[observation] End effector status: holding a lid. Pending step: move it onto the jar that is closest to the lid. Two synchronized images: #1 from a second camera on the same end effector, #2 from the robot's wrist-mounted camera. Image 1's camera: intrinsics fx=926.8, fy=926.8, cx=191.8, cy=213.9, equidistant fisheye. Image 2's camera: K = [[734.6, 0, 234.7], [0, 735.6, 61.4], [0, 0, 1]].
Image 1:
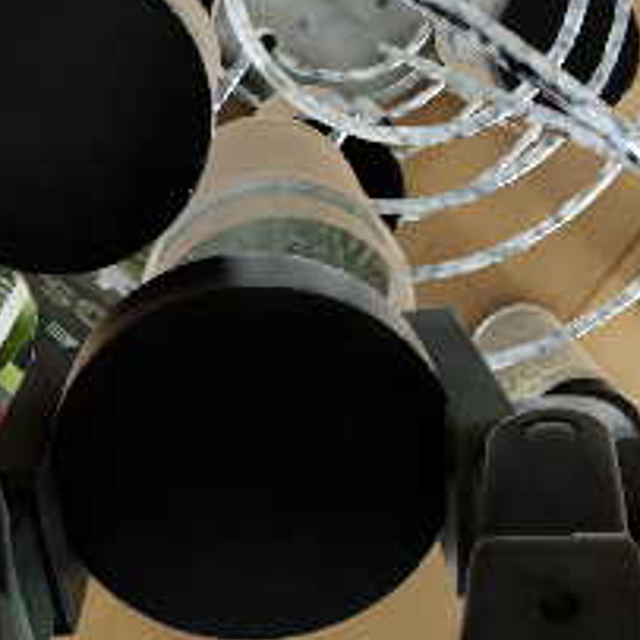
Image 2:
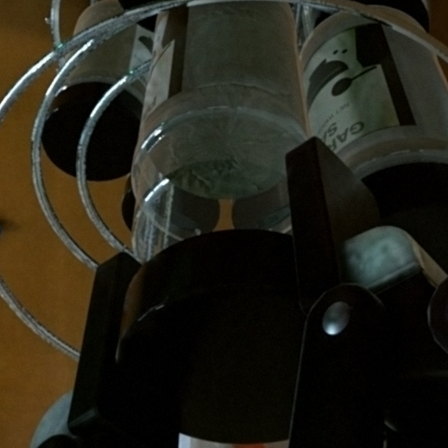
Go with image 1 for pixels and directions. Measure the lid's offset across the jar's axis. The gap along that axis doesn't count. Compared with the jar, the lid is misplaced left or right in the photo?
Left
